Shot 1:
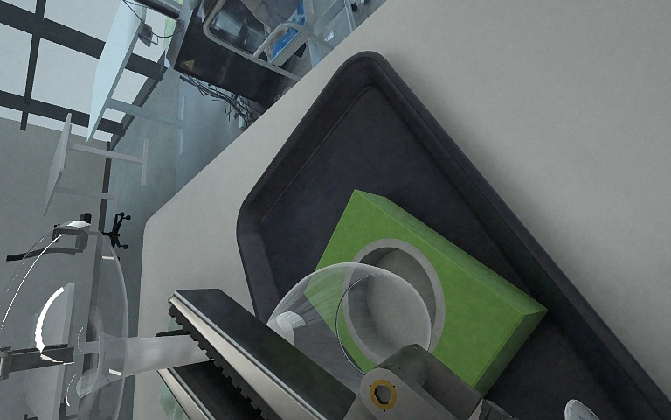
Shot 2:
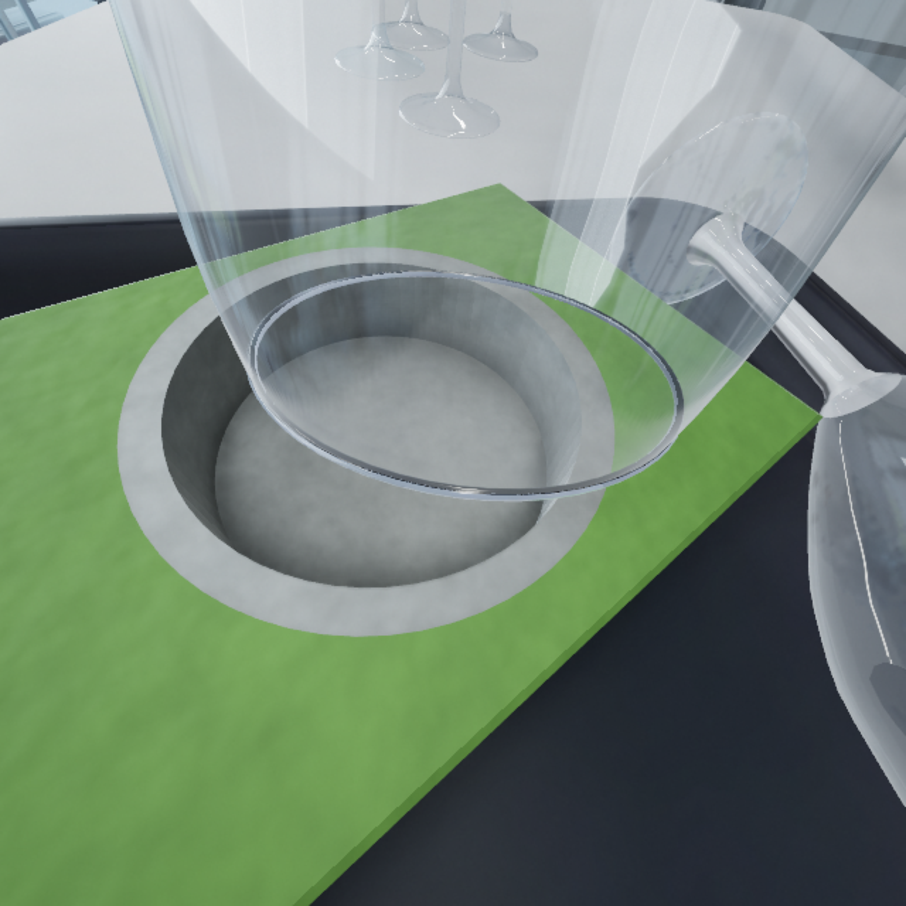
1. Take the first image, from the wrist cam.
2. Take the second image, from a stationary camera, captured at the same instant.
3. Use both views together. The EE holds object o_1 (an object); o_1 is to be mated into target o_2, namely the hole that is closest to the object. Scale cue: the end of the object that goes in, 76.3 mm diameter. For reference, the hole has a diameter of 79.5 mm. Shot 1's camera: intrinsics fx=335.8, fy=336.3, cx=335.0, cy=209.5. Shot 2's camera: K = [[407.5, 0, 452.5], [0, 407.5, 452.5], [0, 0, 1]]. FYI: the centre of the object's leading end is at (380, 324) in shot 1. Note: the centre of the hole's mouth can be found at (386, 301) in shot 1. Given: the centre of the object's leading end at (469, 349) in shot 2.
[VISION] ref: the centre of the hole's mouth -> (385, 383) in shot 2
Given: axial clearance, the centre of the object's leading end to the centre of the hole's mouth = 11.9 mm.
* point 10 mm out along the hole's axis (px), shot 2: (383, 345)
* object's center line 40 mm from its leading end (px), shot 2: (517, 21)
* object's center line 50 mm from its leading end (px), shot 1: (345, 329)
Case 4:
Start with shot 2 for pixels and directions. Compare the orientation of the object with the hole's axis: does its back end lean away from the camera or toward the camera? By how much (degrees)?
away, 16°
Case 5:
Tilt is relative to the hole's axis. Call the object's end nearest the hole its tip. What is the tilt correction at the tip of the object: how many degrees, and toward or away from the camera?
16° away from the camera
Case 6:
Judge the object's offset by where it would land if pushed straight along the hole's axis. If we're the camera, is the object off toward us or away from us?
toward us
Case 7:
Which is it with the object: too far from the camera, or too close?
Too close to the camera, 1 mm.
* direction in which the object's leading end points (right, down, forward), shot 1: [0.51, 0.23, 0.83]
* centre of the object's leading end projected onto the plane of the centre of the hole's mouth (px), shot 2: (461, 393)
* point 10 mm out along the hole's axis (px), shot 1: (378, 302)
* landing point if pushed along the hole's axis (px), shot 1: (390, 323)
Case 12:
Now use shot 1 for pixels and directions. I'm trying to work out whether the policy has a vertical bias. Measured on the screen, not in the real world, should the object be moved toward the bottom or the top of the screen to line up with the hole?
Top
